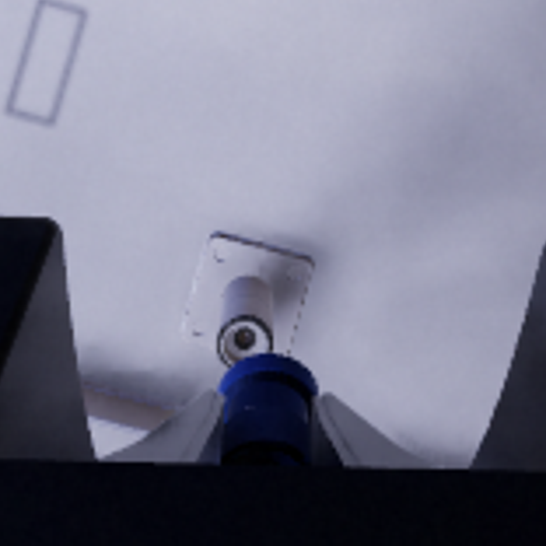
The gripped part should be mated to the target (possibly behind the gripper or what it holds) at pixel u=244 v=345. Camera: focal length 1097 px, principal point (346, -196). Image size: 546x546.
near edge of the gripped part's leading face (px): (269, 350)
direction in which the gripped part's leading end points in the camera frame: [-0.04, -0.25, 0.97]
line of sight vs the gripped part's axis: 42°
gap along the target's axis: 13 mm
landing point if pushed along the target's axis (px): (268, 348)

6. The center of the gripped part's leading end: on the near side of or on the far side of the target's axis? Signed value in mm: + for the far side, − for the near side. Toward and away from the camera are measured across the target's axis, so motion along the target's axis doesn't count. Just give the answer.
0

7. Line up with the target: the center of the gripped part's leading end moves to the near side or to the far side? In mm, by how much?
0 mm

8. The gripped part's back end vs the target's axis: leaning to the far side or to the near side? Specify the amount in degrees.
15° to the far side

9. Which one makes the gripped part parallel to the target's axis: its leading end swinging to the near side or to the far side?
far side
